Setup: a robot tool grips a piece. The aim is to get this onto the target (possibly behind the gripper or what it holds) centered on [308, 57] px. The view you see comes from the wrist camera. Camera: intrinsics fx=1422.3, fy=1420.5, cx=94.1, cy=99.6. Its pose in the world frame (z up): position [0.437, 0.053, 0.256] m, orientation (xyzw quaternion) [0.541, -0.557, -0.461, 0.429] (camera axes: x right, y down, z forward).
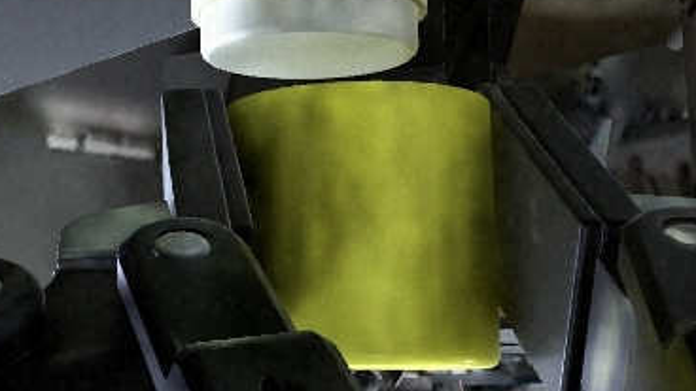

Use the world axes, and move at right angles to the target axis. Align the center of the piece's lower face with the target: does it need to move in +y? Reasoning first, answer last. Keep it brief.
Move right ≈ -5.3 mm, along [0.12, -0.99, 0.00]
Move away from the camera ≈ -3.9 mm, along [-0.99, -0.12, 0.00]
y: -5.3 × -0.99 + -3.9 × -0.12 = 5.7 mm
Answer: Yes
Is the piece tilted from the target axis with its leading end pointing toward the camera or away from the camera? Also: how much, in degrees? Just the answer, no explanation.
0 deg
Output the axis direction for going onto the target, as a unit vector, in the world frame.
[0.00, 0.00, -1.00]
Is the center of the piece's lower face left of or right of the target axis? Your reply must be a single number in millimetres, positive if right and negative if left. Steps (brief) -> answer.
Leading end at [355, 108], target at [308, 57]
Gap along the axis ≈ 5.2 mm
Pushed straight on, it lands at [354, 64]
Its miss has a component of 46.0 px right
Scale that way ≈ 8.72 px/mm
Offset = 46.0 / 8.72 = 5.3 mm
Answer: +5.3
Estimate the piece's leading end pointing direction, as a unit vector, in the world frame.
[0.01, 0.01, -1.00]
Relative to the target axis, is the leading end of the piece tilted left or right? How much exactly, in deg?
Left, 1 deg
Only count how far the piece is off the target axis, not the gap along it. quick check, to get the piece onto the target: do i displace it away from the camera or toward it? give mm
toward the camera, 3.9 mm
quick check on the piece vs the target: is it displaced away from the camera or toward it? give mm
away from the camera, 3.9 mm
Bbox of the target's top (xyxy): [202, 30, 418, 81]
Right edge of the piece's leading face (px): [488, 104]
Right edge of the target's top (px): [419, 55]
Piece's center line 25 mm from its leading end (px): [362, 324]
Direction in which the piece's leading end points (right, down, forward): [0.01, -0.98, 0.20]
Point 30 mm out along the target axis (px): [311, 320]
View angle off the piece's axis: 79 deg
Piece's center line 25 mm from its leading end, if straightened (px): [359, 324]
